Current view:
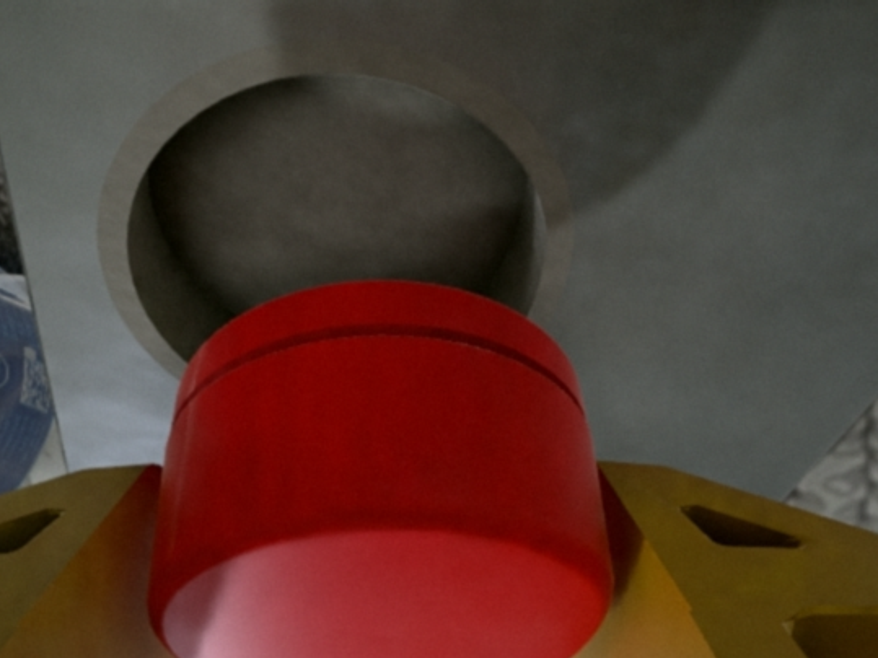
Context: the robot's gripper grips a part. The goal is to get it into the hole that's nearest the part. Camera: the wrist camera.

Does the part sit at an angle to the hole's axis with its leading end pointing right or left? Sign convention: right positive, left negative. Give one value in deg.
0
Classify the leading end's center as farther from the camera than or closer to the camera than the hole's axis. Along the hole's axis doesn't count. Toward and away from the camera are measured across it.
Farther
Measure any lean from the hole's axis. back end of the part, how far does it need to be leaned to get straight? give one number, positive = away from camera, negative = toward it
-4°
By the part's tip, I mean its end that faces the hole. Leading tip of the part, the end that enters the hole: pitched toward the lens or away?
Toward the lens
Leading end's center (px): (380, 426)
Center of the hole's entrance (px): (341, 280)
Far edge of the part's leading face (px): (378, 527)
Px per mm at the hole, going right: 12.9
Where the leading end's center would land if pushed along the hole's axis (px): (377, 330)
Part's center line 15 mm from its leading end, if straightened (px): (386, 604)
